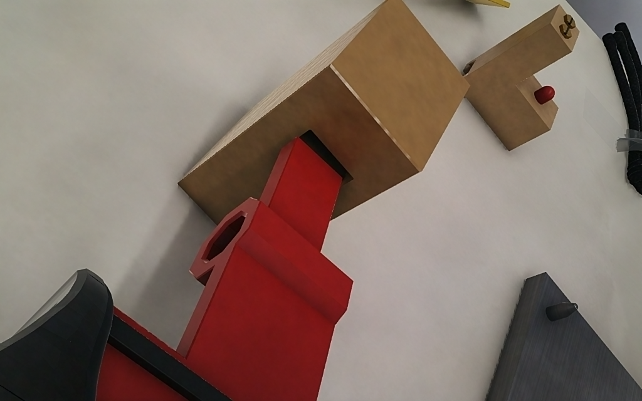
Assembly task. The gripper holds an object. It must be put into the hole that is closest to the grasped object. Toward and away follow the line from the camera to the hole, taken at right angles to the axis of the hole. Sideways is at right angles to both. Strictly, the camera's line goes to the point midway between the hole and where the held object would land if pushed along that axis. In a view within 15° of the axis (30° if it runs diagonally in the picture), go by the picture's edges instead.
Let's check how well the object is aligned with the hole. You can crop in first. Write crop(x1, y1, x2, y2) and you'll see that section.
crop(120, 40, 400, 320)
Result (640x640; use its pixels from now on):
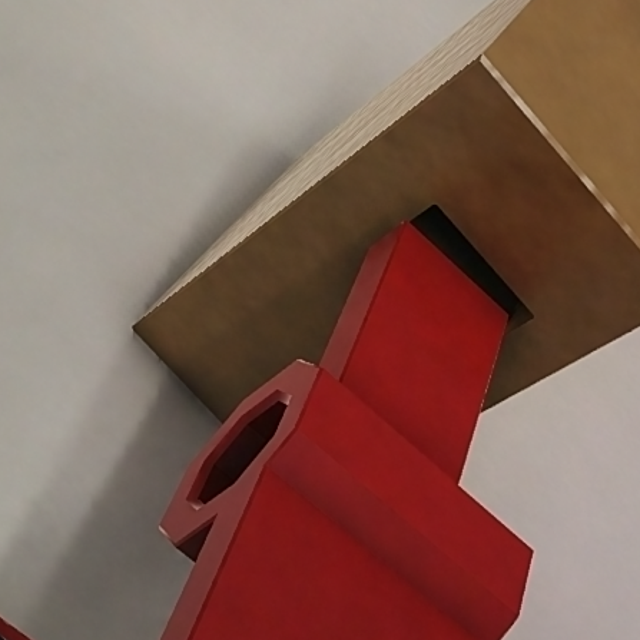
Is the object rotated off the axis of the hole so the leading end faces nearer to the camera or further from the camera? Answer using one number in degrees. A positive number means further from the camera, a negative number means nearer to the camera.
7
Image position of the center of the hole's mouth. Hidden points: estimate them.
(465, 273)
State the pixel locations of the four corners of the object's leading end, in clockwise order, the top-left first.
(368, 248), (406, 218), (510, 314), (471, 341)
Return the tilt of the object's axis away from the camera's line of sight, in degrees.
37
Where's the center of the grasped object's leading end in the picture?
(439, 281)
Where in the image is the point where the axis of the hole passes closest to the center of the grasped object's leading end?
(453, 289)
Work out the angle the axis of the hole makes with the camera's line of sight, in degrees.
42
